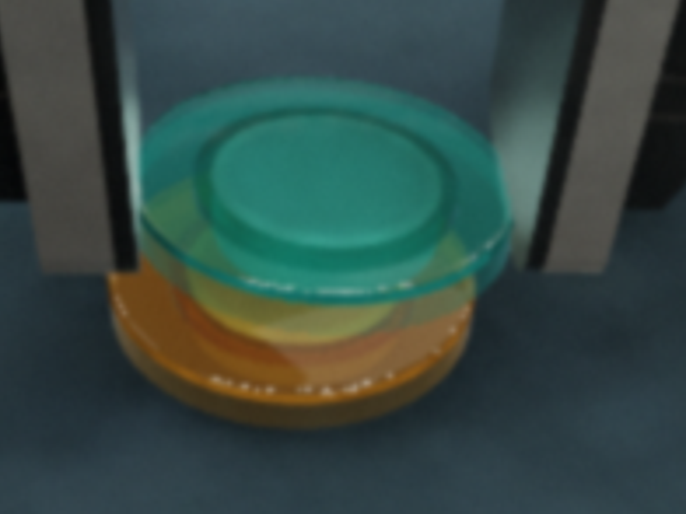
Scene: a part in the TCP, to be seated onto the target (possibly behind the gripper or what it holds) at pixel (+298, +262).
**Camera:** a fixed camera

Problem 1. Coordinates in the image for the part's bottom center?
(327, 230)

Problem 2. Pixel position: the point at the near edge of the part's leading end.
(326, 349)

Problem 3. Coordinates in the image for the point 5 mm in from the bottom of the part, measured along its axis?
(328, 181)

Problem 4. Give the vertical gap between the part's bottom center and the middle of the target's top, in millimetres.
5 mm

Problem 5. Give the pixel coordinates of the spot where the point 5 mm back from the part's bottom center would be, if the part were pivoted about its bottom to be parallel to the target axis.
(328, 184)

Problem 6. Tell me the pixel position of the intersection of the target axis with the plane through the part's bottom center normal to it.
(298, 215)

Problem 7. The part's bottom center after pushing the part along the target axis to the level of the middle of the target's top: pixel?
(326, 276)

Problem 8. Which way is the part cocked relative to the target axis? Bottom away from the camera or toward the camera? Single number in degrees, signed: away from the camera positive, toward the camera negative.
-3

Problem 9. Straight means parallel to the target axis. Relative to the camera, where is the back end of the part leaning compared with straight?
Away from the camera
